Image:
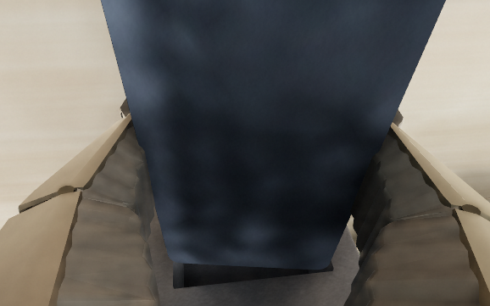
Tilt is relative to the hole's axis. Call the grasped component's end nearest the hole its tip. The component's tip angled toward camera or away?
toward
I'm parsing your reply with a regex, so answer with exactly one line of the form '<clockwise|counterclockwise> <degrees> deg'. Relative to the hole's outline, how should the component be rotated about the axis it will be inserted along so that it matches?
counterclockwise 9.0 deg
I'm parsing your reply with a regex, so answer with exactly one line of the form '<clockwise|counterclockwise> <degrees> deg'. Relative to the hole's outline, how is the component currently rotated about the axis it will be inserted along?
clockwise 9.0 deg
